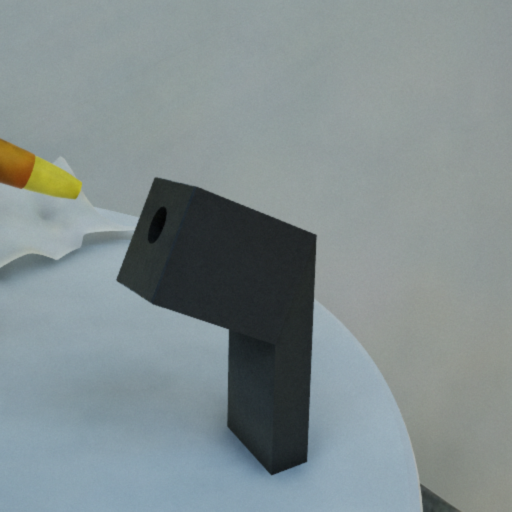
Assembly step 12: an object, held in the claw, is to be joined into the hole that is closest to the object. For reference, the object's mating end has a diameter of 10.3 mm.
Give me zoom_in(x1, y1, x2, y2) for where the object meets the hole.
zoom_in(0, 80, 240, 320)
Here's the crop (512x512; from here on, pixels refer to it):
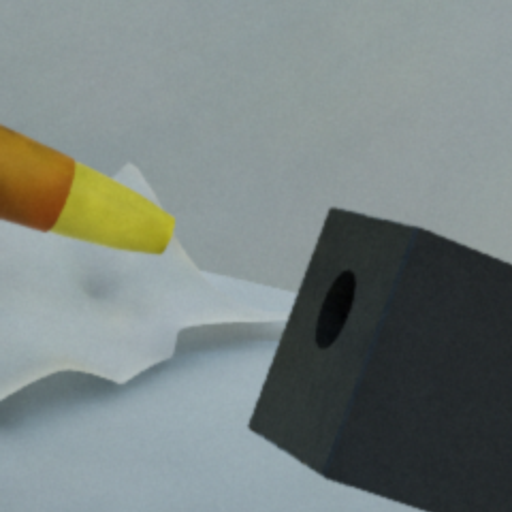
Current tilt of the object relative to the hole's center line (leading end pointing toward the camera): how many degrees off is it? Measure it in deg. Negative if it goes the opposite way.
0
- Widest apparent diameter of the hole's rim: 85 px
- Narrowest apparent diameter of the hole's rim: 28 px
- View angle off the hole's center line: 71°
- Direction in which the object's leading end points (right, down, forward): [0.84, 0.32, 0.43]
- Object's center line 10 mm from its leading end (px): x=96, y=209
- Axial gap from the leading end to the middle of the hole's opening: 23.1 mm
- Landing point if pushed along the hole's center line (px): x=331, y=298
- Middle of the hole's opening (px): x=335, y=309
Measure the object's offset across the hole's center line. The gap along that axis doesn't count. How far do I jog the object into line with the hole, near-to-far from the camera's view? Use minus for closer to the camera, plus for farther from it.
-3.0 mm
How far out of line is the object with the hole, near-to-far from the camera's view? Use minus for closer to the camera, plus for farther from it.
+3.0 mm
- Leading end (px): x=170, y=237
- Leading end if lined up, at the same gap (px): x=172, y=248
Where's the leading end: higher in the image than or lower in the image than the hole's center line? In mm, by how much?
1.2 mm higher
